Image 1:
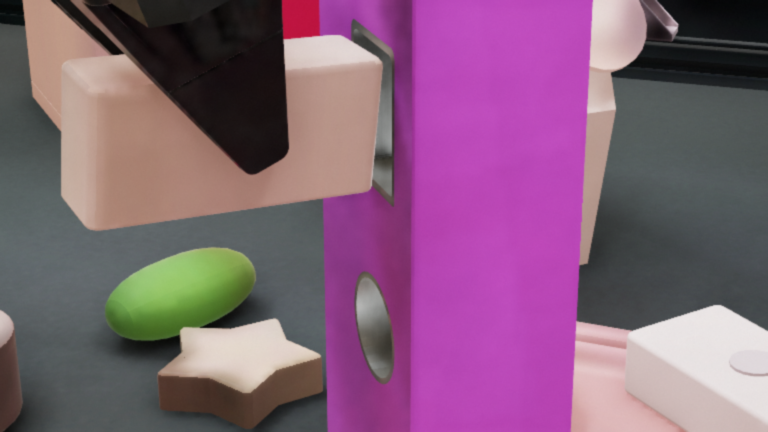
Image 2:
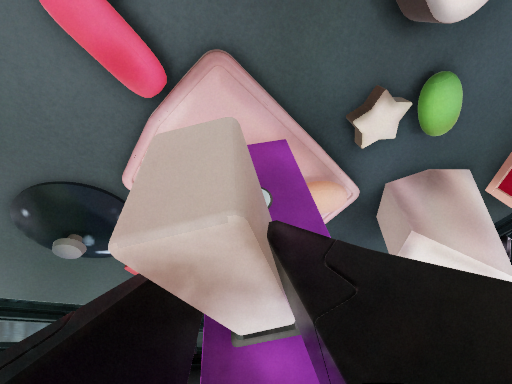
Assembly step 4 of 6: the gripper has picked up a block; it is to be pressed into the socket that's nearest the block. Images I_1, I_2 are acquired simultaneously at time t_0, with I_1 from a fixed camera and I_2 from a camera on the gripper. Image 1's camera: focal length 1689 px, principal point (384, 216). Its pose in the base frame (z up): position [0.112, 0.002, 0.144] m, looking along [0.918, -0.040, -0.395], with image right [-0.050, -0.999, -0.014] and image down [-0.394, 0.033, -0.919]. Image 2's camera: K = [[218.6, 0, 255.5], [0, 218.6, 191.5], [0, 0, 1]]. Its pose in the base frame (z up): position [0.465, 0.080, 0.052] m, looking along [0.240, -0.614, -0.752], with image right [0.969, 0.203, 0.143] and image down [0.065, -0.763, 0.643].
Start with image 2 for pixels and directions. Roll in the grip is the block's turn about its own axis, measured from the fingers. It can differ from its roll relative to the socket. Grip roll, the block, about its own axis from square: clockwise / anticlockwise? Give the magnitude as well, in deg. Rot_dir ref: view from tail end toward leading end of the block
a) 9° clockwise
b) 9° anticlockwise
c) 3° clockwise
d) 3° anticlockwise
c
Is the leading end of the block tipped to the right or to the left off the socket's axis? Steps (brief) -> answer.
Leading end at (262, 287)
50 mm back along its center line: (222, 223)
If it were straight, that would be at (247, 206)
The difference has a component of 26.7 px to the left
At about 3.61 px/mm, that's 26.7 / 3.61 = 7.4 mm
Its tail end leans asin(7.4 / 50) = 9° that way, so its leading end points to the right
Answer: right
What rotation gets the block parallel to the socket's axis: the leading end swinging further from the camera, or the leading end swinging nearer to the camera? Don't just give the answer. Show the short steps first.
Leading end at (262, 287)
50 mm back along its center line: (222, 223)
If it were straight, that would be at (247, 206)
The difference has a component of 10.1 px nearer to the camera
At about 2.59 px/mm, that's 10.1 / 2.59 = 3.9 mm
Its tail end leans asin(3.9 / 50) = 4° that way, so its leading end points further from the camera
Answer: nearer
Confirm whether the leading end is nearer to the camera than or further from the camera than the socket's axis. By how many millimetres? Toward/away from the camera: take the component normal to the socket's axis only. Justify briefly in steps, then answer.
Image 2: leading end at (262, 287), socket at (262, 289)
Image 1: leading end at (359, 111), socket at (372, 111)
Let g be the gap along the axis, d the offset away from image 2's camera, and s the offset to the right in image 2
s ≈ 0.1 mm
In image 2 it looks 1.0 mm out along the axis: 0.42 g + 0.91 d = 1.0
In image 1 it looks 3.1 mm out along the axis: 0.95 g + 0.11 d + 0.3 s = 3.1
Solving: g = 3.3 mm, d = -0.4 mm
Answer: nearer, 0.4 mm
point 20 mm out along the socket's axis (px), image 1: (293, 122)
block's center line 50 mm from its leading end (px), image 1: (164, 133)
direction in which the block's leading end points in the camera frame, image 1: [0.87, -0.13, 0.47]
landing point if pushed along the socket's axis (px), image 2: (262, 290)
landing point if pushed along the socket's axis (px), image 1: (372, 109)
